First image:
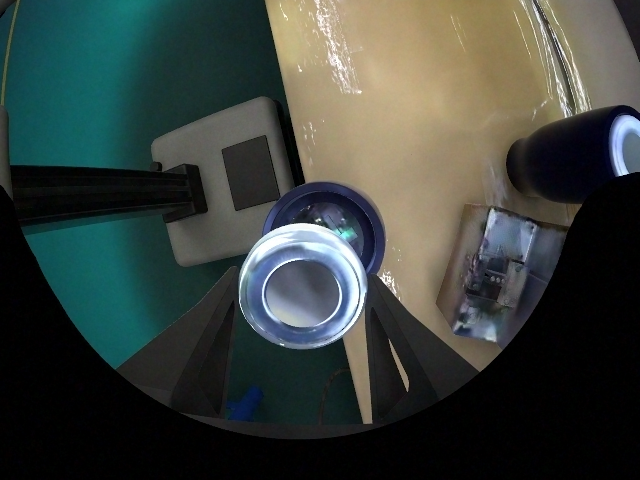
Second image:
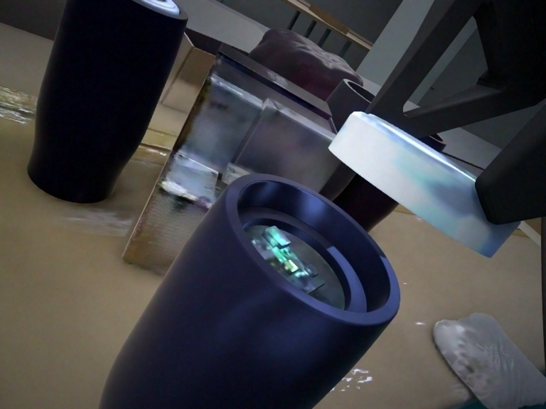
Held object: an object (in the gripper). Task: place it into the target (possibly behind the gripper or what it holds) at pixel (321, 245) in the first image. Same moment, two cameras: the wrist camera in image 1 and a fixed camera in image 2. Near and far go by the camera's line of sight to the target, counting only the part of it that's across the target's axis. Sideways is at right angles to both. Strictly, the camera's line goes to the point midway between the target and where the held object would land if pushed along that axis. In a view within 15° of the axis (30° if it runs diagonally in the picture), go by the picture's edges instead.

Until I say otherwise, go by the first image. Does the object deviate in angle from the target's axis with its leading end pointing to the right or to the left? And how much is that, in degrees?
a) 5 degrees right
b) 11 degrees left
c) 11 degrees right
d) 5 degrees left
b
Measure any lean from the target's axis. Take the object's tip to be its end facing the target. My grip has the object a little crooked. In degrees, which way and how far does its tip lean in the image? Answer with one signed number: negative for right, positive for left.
11°
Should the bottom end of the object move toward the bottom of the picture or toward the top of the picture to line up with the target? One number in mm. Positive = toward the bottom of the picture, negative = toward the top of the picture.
-14.3
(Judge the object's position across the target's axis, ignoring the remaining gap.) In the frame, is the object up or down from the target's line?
It's down from the line in the frame.
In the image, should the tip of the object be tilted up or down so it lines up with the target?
down
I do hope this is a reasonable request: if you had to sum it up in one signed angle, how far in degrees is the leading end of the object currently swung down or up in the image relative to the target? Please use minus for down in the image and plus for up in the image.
+6°
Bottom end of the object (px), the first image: (302, 283)
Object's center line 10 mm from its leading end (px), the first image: (302, 291)
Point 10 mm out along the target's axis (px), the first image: (319, 248)
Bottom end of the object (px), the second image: (405, 198)
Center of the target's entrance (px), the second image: (316, 238)
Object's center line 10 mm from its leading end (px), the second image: (425, 172)
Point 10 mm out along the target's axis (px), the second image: (332, 217)
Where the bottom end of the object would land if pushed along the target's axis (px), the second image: (353, 258)
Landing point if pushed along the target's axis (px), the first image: (311, 269)
